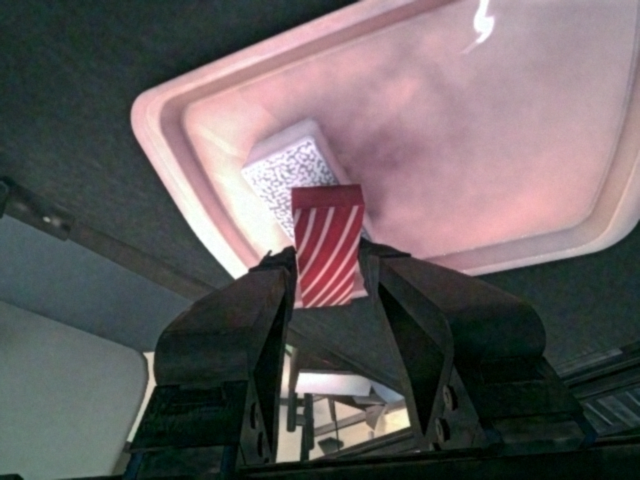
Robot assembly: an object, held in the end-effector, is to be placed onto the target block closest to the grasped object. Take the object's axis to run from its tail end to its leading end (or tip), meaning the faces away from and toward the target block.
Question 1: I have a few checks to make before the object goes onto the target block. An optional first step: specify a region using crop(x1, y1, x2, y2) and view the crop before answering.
crop(160, 80, 470, 390)
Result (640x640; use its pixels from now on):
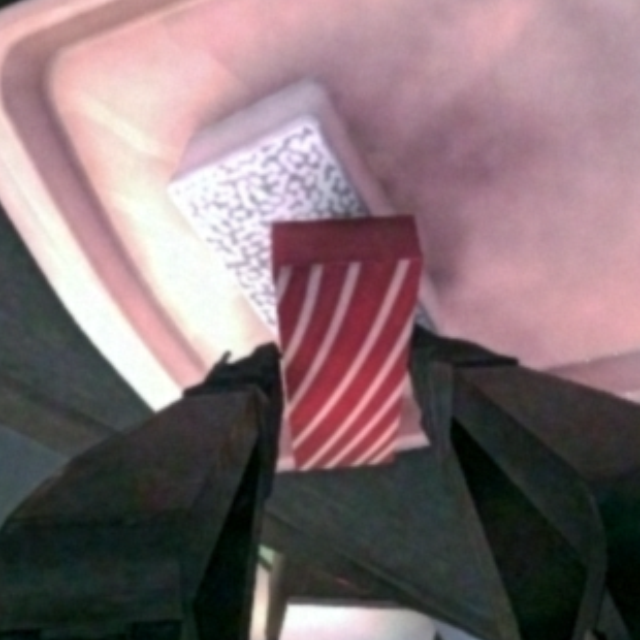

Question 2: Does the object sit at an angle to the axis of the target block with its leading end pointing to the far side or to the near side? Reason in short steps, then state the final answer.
If it were straight, the object would be seen about 42° from end-on
It's seen about 55° from end-on
Its tail end leans 55 - 42 = 13° to the far side, so its leading end points to the near side
Answer: Near side

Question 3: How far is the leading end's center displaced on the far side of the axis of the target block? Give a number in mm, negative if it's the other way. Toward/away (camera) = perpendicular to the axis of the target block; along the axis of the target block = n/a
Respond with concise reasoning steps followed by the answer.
Leading end at (341, 342), target block at (317, 283)
Gap along the axis ≈ 15.1 mm
Pushed straight on, it lands at (343, 298)
Its miss has a component of 14.3 px to the far side
Scale that way ≈ 3.42 px/mm
Offset = 14.3 / 3.42 = 4.2 mm
Answer: 4.2

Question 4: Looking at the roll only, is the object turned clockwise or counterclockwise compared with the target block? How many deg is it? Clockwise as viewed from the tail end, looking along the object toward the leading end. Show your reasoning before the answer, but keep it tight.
Across its leading end, its midline runs from (285, 345) to (397, 339)
Matched to the target block, that would run from (292, 359) to (393, 324)
So it's rolled about 27° clockwise
Answer: Clockwise, 27°

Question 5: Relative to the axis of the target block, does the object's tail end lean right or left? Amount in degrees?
Right, 6°

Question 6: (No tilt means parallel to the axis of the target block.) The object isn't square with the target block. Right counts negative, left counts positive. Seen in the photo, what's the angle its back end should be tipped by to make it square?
6°

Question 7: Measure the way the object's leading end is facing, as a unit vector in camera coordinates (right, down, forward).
[-0.06, -0.81, 0.59]

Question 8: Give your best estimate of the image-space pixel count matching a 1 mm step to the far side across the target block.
3.5

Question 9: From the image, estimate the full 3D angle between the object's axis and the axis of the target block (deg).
14°
